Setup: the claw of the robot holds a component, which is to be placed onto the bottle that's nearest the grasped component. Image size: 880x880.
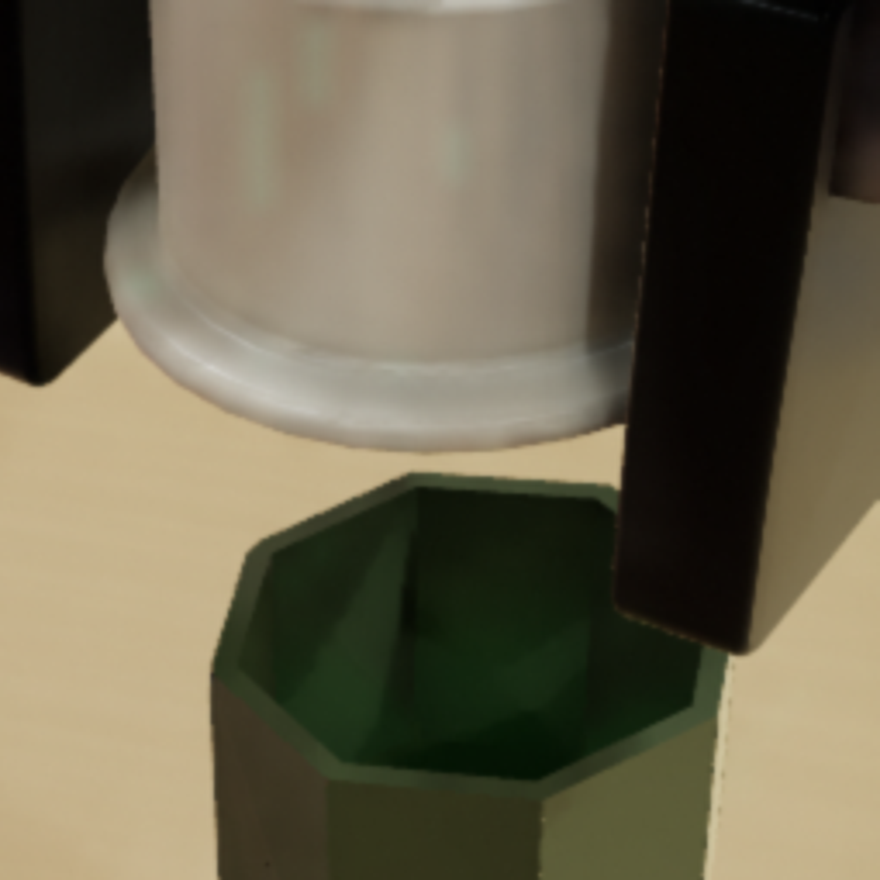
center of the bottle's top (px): (477, 625)
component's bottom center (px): (455, 247)
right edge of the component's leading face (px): (825, 235)
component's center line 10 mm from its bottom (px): (458, 78)
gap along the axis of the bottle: 22.2 mm
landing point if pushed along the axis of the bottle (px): (448, 581)

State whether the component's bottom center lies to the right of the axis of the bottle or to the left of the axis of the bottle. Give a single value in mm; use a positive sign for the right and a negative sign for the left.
-1.6

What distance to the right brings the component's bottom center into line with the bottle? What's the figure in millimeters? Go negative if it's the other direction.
1.6

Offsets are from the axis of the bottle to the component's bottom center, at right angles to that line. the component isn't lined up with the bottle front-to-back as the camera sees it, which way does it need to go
forward, toward the camera

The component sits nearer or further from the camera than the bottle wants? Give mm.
Further, 3.9 mm.
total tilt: 1°
